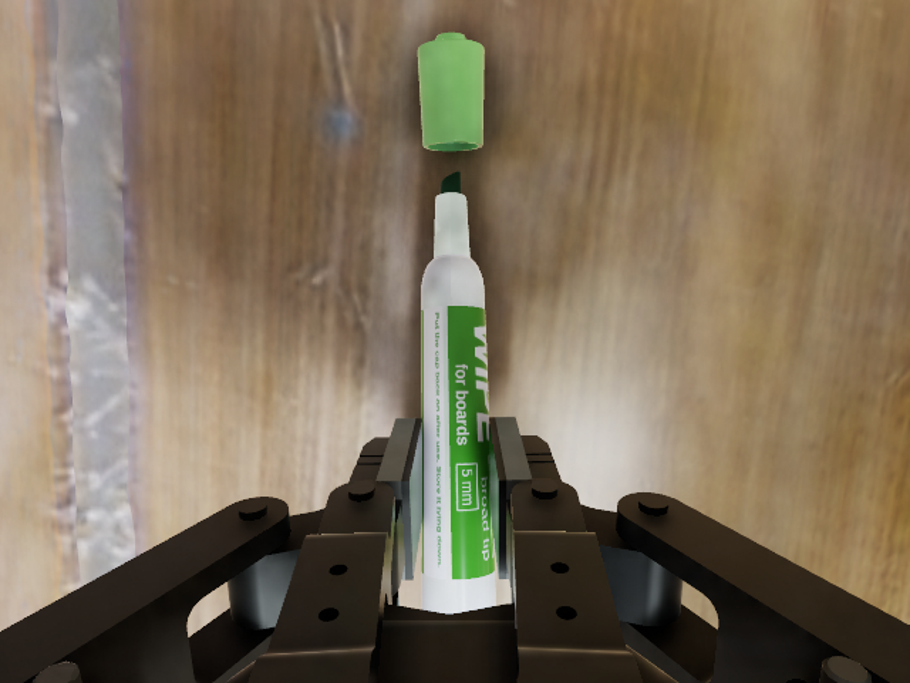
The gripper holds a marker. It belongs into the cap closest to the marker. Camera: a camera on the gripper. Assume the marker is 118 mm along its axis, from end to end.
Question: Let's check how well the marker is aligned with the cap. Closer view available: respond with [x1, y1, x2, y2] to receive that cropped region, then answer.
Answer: [330, 100, 500, 270]
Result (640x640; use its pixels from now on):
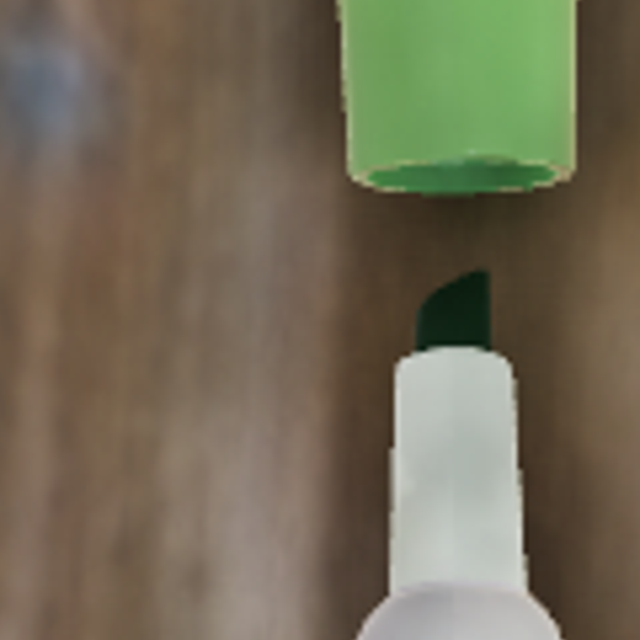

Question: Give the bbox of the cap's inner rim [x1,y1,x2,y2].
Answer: [365, 160, 558, 191]

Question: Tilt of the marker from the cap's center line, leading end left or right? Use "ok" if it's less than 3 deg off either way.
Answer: ok

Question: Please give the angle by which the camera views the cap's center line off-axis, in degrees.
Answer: 81 deg

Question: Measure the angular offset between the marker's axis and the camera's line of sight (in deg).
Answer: 69 deg

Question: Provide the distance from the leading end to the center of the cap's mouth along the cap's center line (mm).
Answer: 6.6 mm

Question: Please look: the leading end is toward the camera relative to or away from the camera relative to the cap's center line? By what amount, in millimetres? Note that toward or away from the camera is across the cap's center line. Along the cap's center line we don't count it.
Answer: Hard to tell from this view: somewhere between 10.0 mm toward and 1.0 mm away. I'd look again from closer, or from another side.

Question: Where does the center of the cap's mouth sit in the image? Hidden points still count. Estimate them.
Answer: [462, 176]

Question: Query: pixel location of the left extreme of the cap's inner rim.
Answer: [365, 179]

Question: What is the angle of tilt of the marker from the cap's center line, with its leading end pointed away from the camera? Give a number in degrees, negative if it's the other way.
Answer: 14

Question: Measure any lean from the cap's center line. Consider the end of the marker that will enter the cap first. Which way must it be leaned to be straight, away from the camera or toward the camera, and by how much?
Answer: Toward the camera, 14°

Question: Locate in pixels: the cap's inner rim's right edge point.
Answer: [559, 173]

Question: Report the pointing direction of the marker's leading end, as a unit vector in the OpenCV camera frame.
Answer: [-0.02, -0.99, 0.10]

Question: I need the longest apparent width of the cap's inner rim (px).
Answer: 193 px

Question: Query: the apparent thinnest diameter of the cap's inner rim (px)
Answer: 31 px

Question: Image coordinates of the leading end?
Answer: [464, 270]

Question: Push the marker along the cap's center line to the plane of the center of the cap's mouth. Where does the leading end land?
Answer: [462, 172]

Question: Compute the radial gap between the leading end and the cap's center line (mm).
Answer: 1.7 mm
